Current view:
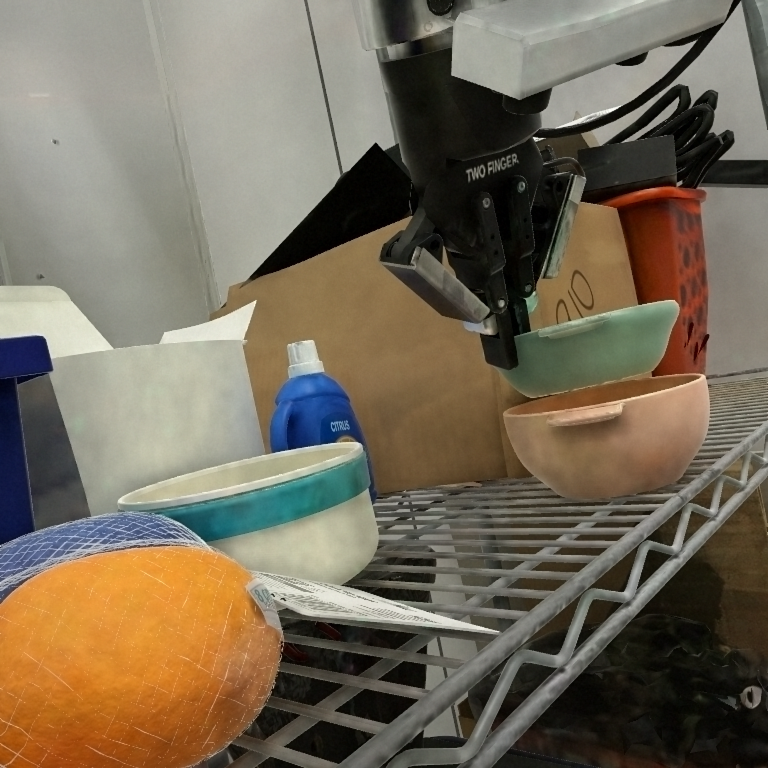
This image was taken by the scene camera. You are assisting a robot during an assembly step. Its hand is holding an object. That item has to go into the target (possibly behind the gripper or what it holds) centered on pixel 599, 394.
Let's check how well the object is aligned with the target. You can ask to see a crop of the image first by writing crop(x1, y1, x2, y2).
crop(418, 180, 768, 530)
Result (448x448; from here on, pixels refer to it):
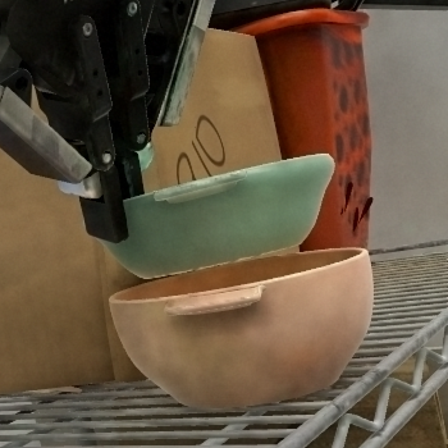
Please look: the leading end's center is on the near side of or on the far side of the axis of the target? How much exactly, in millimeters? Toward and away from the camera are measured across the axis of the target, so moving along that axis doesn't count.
Can't tell exactly from this view: probably between 2.0 mm to the near side and 25.0 mm to the far side. A closer look or another angle would help.
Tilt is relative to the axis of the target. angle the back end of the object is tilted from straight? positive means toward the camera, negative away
-3°
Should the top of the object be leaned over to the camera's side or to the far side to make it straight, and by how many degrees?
To the camera's side, 3 degrees.
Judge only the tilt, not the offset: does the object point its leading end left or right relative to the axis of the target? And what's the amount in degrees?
2° right
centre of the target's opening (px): [232, 274]
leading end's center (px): [220, 261]
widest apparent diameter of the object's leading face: 168 px
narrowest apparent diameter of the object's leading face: 5 px
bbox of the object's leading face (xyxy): [140, 242, 305, 280]
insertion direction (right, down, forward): [0.21, 0.98, 0.02]
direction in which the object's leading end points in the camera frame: [0.23, 0.97, -0.03]
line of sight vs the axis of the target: 85°
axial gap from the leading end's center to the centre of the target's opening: 6.0 mm
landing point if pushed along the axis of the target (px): [223, 273]
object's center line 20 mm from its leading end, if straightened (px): [212, 221]
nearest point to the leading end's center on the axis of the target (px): [229, 261]
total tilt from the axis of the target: 3°
